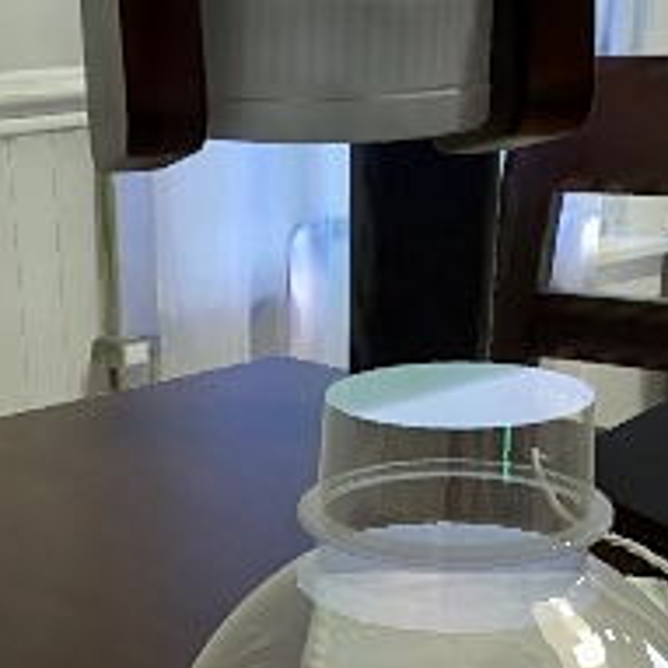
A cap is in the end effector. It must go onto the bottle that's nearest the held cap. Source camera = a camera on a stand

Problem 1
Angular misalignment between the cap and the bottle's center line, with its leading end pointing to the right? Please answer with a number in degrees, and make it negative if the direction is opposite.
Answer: -1
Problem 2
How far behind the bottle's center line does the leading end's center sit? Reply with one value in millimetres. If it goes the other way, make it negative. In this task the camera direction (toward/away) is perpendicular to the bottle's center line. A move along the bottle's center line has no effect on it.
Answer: 2.9
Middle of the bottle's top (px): (457, 392)
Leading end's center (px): (322, 122)
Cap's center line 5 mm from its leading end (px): (324, 61)
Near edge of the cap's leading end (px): (314, 144)
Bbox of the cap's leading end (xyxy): [161, 103, 487, 144]
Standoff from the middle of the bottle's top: 23.8 mm
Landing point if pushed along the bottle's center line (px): (321, 386)
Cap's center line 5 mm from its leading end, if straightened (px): (323, 61)
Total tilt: 3°
